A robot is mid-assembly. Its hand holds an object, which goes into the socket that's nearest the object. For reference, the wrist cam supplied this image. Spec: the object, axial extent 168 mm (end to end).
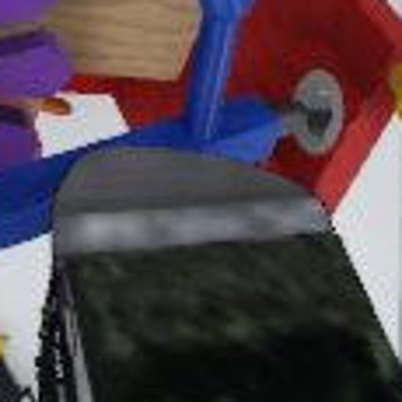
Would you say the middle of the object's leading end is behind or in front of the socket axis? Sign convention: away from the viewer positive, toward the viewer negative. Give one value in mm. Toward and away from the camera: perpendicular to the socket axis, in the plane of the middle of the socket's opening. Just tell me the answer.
-0.3

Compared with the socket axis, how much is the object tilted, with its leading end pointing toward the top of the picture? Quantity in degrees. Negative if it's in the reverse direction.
17

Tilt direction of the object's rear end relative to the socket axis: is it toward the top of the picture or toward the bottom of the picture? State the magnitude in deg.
down, 17°
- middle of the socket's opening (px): (317, 112)
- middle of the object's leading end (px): (300, 112)
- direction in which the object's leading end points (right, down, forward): [0.78, -0.26, 0.57]
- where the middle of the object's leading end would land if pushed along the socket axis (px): (318, 113)
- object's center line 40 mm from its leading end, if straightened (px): (86, 101)
